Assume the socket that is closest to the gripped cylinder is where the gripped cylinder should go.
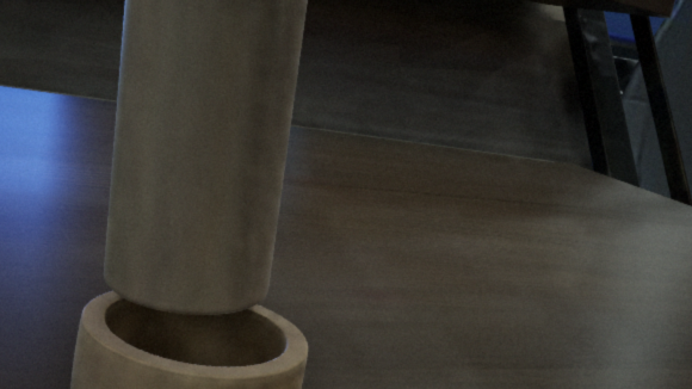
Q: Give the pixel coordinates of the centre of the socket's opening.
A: [197, 326]

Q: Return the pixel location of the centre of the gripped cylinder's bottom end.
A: [186, 282]

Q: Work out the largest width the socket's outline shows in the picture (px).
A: 183

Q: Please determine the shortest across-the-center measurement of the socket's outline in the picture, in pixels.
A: 67

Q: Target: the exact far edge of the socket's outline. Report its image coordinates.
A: [202, 295]

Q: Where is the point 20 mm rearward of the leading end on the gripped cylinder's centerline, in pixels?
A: [199, 175]

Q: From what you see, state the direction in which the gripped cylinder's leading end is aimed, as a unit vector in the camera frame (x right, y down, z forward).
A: [-0.15, 0.95, 0.28]

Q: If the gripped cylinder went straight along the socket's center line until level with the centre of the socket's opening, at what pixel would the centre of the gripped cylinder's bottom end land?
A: [180, 317]

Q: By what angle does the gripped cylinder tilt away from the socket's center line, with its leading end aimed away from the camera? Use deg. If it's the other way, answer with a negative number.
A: 3.1

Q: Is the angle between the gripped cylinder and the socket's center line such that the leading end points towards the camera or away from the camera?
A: away

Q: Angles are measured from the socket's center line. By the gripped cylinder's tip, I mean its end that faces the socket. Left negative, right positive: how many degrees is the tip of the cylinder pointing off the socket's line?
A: 3.4°

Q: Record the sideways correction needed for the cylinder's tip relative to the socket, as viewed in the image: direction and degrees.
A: Left, 3.4°

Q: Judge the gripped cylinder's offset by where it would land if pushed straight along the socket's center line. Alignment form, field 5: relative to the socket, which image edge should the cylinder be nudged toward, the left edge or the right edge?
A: Right edge

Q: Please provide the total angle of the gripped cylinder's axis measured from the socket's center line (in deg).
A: 4.6
